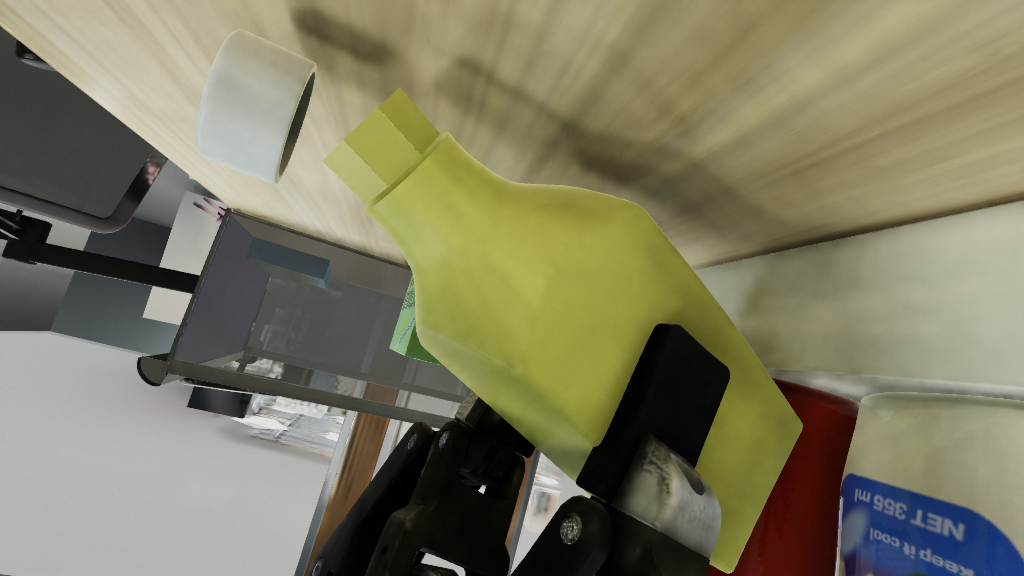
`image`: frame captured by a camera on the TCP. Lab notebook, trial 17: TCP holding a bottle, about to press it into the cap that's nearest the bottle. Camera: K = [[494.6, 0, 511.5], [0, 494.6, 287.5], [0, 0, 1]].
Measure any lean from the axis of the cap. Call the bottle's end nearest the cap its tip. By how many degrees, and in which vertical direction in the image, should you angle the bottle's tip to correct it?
25.2° down
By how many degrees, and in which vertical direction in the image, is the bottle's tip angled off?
25.2° up
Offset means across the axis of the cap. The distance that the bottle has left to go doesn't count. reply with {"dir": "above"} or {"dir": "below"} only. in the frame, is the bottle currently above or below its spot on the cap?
{"dir": "above"}
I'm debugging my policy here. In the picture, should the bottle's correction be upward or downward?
Downward
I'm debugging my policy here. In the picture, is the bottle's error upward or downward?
Upward
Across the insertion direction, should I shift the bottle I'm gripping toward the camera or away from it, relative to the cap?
I should shift it away from the camera.
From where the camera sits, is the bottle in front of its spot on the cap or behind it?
in front
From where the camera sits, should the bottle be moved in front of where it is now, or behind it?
behind
